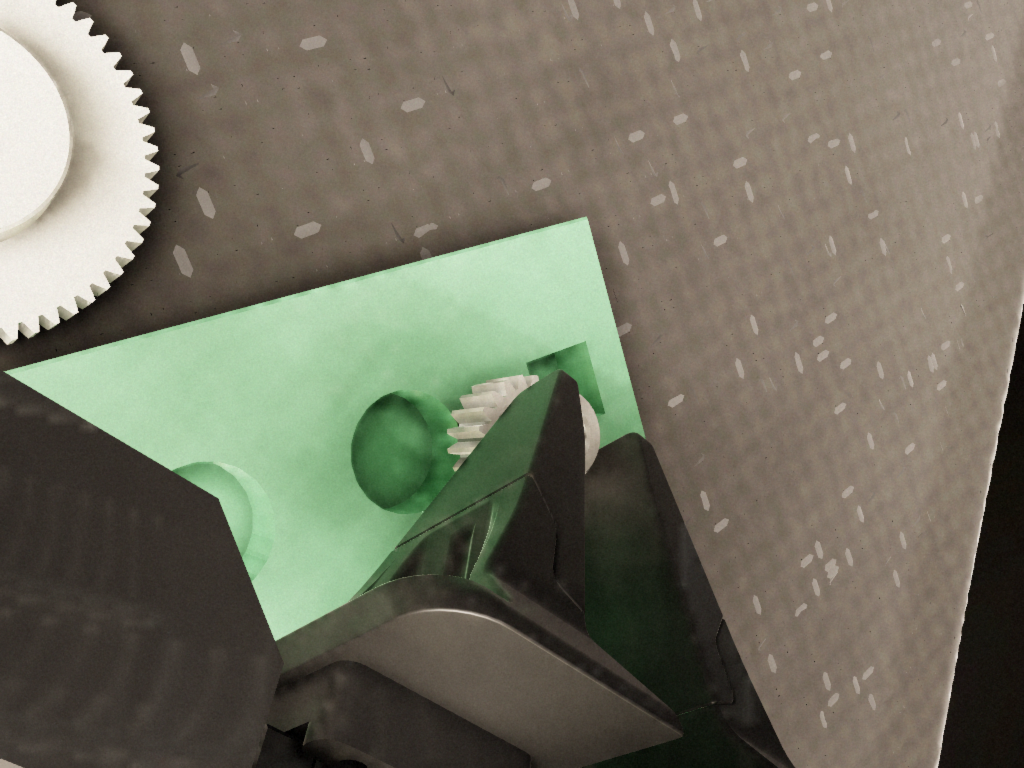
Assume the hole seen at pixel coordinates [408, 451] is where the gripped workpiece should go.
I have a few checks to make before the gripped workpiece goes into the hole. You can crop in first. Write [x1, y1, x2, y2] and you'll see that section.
[250, 200, 670, 620]
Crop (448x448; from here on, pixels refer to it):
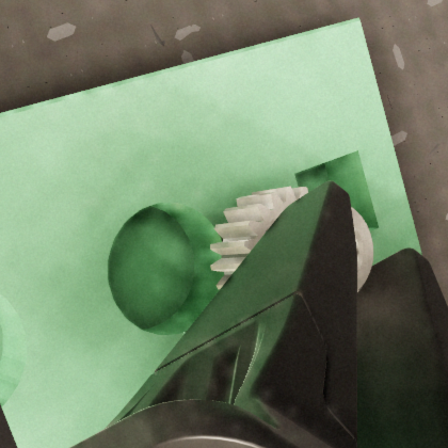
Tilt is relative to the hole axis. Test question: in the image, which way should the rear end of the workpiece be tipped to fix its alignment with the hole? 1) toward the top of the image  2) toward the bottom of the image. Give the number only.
2
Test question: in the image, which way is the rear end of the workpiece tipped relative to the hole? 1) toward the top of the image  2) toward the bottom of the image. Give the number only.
1
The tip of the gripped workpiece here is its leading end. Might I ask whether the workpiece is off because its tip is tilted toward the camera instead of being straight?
Yes
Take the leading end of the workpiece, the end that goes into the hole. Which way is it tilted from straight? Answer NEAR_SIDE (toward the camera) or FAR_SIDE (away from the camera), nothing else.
NEAR_SIDE
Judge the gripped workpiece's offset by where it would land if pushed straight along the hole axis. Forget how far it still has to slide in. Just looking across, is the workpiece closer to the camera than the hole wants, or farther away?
farther away
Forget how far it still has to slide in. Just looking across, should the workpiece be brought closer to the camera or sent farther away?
closer
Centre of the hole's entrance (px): (169, 268)
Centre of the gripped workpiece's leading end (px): (264, 255)
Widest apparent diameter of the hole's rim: 133 px
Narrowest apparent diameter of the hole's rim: 118 px
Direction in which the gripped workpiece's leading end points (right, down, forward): [-0.59, 0.09, 0.80]
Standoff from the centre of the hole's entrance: 9.2 mm
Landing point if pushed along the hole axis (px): (237, 255)
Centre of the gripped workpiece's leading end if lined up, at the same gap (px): (194, 269)
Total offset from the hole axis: 14.3 mm
